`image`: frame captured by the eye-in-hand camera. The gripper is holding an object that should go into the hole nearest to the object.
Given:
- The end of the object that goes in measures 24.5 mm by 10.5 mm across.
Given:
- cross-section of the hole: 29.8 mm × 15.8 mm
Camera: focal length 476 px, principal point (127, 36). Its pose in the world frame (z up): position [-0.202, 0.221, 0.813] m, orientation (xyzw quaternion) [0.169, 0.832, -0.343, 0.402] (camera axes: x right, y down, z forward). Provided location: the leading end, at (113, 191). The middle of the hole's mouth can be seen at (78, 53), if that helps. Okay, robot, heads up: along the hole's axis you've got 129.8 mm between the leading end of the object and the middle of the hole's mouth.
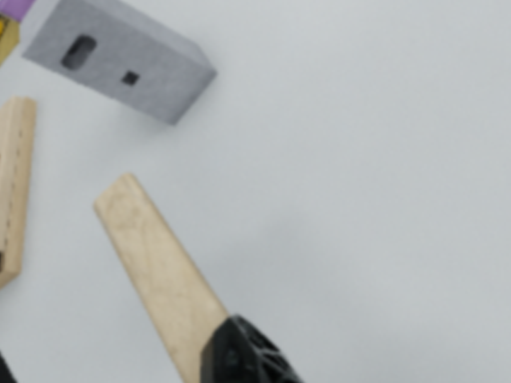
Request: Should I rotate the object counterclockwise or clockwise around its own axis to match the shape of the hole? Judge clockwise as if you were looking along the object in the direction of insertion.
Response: Counterclockwise
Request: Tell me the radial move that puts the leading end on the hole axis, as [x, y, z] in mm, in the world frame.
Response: [-0.4, -0.1, 0.0]
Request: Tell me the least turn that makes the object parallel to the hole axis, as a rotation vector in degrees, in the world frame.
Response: [6, 2, -10]
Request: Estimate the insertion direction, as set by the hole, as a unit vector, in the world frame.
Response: [0.34, -0.94, 0.00]
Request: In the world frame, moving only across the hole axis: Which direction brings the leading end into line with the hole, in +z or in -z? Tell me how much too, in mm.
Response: 0 mm
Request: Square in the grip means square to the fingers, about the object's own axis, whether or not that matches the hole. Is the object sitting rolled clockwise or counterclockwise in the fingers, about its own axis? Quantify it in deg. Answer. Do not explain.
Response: Clockwise, 19.8°
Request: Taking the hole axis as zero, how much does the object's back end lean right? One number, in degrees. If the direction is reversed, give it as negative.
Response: 12.1
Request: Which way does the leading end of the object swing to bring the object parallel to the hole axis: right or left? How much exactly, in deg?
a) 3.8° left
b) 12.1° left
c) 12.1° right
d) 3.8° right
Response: c
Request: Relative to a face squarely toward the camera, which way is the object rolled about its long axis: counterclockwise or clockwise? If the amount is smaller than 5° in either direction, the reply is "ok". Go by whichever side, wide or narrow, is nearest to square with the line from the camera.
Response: Counterclockwise
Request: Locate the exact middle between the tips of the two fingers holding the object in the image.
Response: (218, 354)
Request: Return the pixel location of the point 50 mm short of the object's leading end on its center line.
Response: (163, 274)
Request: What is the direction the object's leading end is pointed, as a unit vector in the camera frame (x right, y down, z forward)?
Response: [-0.41, -0.38, 0.83]
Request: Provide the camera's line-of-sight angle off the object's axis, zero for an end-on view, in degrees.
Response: 46.6°
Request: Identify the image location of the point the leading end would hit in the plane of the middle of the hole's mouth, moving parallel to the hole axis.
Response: (78, 53)
